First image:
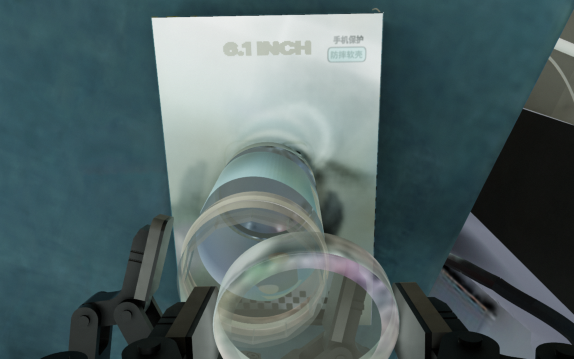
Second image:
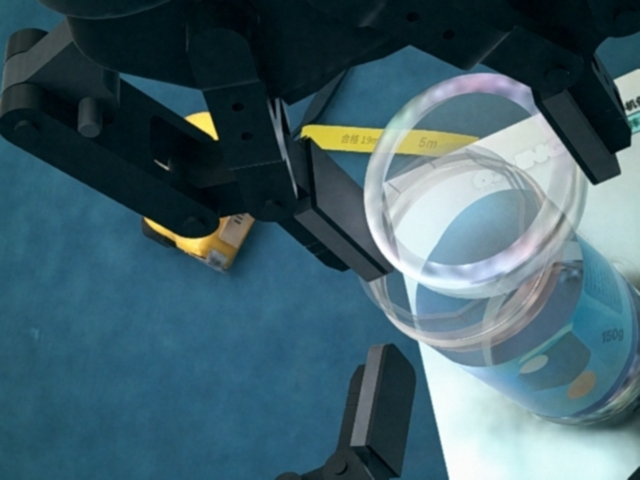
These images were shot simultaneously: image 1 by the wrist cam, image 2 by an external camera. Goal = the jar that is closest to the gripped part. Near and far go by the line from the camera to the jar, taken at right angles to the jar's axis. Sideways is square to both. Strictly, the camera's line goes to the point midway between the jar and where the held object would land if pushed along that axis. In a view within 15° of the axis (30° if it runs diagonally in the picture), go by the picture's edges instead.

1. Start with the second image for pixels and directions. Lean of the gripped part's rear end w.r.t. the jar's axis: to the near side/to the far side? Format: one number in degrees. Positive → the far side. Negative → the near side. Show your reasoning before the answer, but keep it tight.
If it were straight, the gripped part would be seen about 33° from end-on
It's seen about 28° from end-on
Its rear end leans 33 - 28 = 5° to the near side, so its leading end points to the far side
=> -5
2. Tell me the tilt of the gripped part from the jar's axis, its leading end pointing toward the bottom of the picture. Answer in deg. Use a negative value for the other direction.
-2
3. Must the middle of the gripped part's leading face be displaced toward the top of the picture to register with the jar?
No
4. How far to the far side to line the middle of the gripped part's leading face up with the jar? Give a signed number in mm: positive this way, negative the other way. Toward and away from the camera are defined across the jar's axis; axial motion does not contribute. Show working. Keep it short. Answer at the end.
The second image: leading end at (480, 191), jar at (438, 230)
The first image: leading end at (305, 308), jar at (251, 282)
Let g be the gap along the axis, d the offset away from the second image's camera, and s the offset downward in the second image
s ≈ -14.8 mm
In the second image it looks -1.8 mm out along the axis: 0.55 g + 0.83 d + 0.03 s = -1.8
In the first image it looks 5.4 mm out along the axis: 0.51 g - 0.66 d + 0.56 s = 5.4
Solving: g = 13.3 mm, d = -10.5 mm
=> 10.5
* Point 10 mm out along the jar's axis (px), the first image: (249, 298)
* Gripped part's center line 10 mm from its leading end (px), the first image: (306, 329)
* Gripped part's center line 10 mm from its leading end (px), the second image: (465, 179)
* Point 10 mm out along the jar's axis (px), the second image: (422, 217)
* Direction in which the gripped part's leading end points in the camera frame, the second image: [0.48, 0.26, 0.84]
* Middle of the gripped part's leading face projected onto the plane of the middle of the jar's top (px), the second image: (501, 210)
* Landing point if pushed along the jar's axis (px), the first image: (304, 285)
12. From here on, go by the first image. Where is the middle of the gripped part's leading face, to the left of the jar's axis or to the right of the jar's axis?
Right
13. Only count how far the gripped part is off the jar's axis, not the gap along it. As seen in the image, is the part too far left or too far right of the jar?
Too far right
